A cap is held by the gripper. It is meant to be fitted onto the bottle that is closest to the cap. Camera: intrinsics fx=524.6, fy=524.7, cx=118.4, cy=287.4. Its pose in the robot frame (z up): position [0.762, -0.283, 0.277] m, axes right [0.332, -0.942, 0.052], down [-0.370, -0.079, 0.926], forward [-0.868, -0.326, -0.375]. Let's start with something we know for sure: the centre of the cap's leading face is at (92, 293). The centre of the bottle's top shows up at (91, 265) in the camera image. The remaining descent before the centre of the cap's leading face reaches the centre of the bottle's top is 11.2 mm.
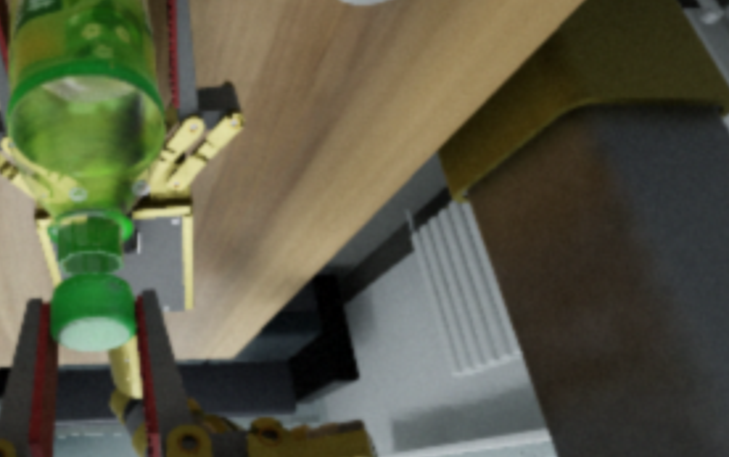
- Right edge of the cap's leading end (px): (131, 291)
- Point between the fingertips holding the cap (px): (94, 323)
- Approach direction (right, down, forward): [-0.05, -0.93, 0.37]
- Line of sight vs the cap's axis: 59 deg
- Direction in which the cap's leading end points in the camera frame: [-0.06, -0.86, 0.51]
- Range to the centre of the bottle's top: 19.2 cm
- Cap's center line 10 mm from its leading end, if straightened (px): (93, 319)
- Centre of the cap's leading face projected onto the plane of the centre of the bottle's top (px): (91, 264)
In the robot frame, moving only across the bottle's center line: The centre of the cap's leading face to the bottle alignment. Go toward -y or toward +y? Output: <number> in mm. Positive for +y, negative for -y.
0
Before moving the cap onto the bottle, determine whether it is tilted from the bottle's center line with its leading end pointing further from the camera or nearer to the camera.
Further
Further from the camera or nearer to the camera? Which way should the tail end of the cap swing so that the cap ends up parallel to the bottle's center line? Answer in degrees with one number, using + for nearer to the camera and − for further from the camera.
-9
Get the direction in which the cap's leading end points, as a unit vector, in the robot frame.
[-0.15, -0.04, -0.99]
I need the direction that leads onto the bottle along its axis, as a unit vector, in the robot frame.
[0.00, 0.00, -1.00]
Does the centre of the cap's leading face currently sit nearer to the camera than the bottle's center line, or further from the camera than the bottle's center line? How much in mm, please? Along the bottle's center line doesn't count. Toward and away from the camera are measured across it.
Can't tell exactly from this view: probably between 8 mm nearer and 2 mm further. I'd look again from closer, or from another side.
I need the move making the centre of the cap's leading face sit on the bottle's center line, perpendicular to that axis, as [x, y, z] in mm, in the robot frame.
[-0.4, -0.1, 0.0]
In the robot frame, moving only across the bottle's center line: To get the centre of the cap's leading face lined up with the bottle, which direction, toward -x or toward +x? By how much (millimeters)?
0 mm
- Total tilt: 9 deg
